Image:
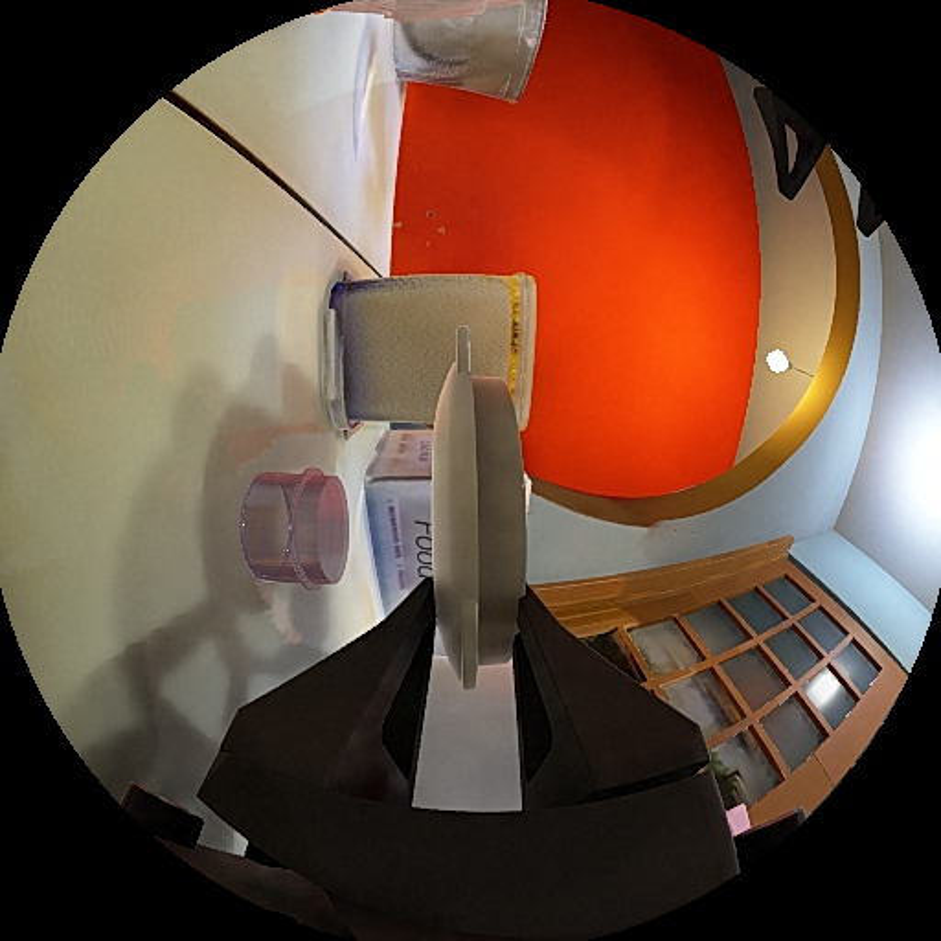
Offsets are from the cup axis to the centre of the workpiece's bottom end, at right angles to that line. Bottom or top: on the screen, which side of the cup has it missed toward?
top
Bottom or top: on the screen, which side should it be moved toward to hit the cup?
bottom
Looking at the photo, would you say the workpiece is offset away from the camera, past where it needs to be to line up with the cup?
Yes
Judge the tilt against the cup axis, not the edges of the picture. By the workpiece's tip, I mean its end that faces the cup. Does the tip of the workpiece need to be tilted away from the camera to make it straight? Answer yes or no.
no
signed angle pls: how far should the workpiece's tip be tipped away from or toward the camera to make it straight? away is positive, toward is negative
-3°
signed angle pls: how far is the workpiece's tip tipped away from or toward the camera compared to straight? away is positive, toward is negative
+3°
